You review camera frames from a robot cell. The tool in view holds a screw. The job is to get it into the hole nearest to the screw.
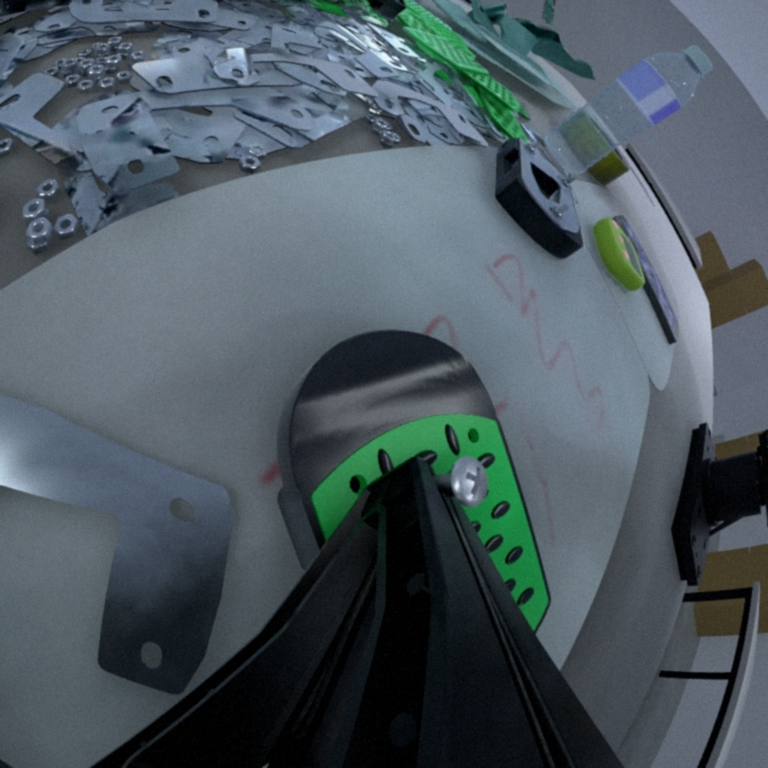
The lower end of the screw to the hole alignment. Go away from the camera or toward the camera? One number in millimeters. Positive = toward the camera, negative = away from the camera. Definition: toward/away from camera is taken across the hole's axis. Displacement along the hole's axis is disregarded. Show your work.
Leading end at (365, 495), hole at (358, 484)
Gap along the axis ≈ 2.1 mm
Pushed straight in, it lands at (360, 495)
Its miss has a component of 1.0 px away from the camera
Scale that way ≈ 4.07 px/mm
Offset = 1.0 / 4.07 = 0.2 mm
Final answer: 0.2
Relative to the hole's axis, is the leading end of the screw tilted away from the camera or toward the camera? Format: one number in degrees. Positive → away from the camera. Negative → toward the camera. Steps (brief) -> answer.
Leading end at (365, 495)
30 mm back along its center line: (472, 481)
If it were straight, that would be at (464, 485)
The difference has a component of 8.7 px away from the camera
At about 4.77 px/mm, that's 8.7 / 4.77 = 1.8 mm
Its tail end leans asin(1.8 / 30) = 3° that way, so its leading end points toward the camera
Final answer: -3
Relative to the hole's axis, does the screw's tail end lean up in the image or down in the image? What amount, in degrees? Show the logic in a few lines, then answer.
Leading end at (365, 495)
30 mm back along its center line: (472, 481)
If it were straight, that would be at (464, 485)
The difference has a component of 3.2 px up in the image
At about 6.63 px/mm, that's 3.2 / 6.63 = 0.5 mm
Its tail end leans asin(0.5 / 30) = 1° that way, so its leading end points down in the image
Final answer: up, 1 degree
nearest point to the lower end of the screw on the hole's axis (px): (363, 483)
